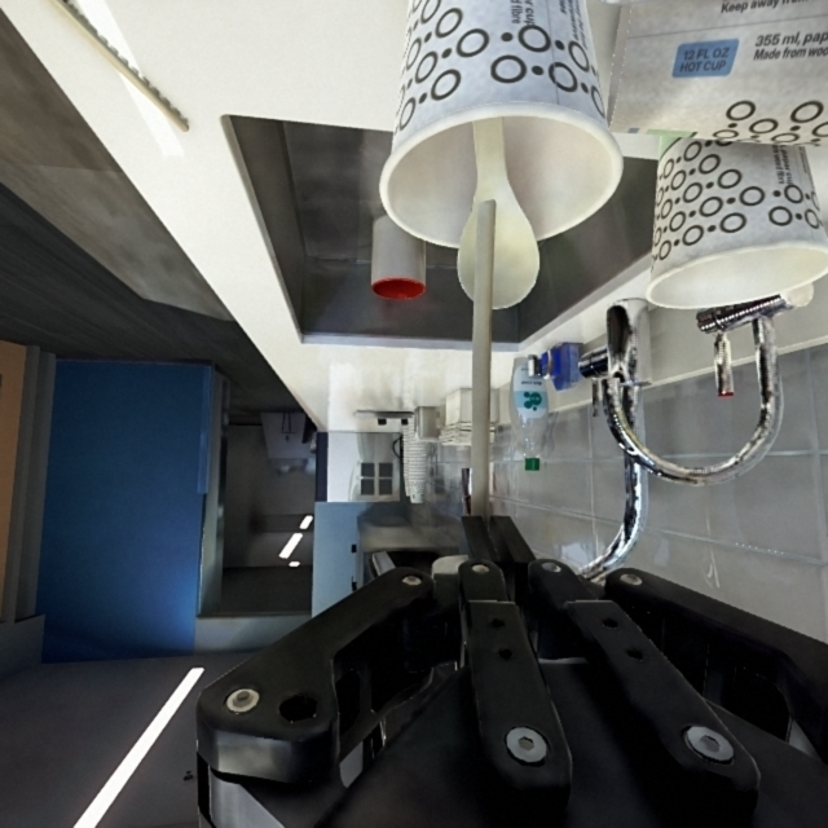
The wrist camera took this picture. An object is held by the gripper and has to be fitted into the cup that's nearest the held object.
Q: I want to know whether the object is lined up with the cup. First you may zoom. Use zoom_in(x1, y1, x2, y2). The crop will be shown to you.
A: zoom_in(250, 0, 730, 480)
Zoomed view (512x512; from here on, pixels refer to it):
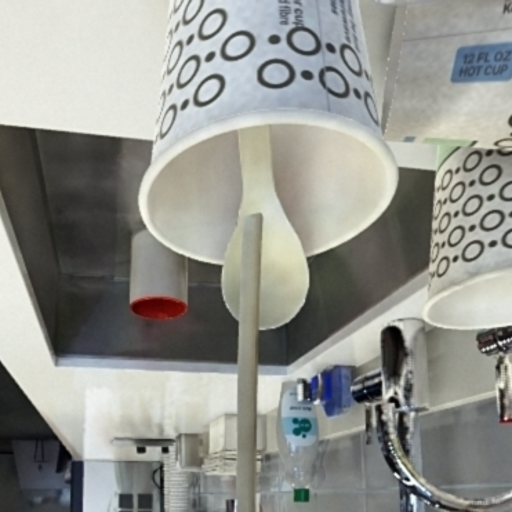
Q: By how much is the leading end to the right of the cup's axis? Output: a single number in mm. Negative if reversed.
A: -3
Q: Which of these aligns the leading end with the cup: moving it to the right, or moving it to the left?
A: Right
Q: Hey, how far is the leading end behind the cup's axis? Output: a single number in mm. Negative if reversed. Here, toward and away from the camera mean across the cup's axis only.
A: 0
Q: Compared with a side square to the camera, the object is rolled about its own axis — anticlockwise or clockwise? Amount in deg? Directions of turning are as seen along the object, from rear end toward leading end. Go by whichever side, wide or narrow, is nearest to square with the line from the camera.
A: Can't tell exactly from this view: probably between 8.0° clockwise and 22.0° anticlockwise. I'd look again from closer, or from another side.
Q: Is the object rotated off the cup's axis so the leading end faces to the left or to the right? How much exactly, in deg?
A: Right, 1.1°
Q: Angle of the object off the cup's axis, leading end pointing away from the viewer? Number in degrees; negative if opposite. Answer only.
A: -0.5
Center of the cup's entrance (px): [262, 209]
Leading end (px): [253, 216]
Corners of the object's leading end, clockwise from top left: [242, 216], [260, 212], [263, 217], [245, 220]
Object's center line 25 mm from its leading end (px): [252, 283]
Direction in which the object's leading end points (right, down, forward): [0.02, -1.00, 0.10]
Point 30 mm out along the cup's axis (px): [263, 289]
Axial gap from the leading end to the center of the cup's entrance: 2 mm
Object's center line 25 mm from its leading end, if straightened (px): [254, 282]
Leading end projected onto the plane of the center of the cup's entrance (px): [253, 210]
